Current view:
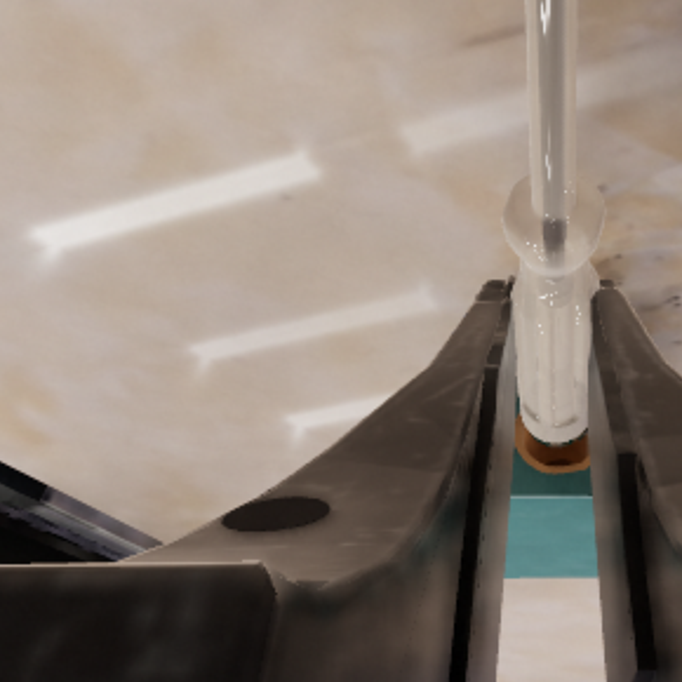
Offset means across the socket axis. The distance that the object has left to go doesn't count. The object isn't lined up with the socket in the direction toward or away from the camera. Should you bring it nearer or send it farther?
Farther
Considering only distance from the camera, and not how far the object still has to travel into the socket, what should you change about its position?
Move it farther from the camera
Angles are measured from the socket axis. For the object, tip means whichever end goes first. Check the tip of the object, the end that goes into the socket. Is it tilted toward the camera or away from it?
Away from it
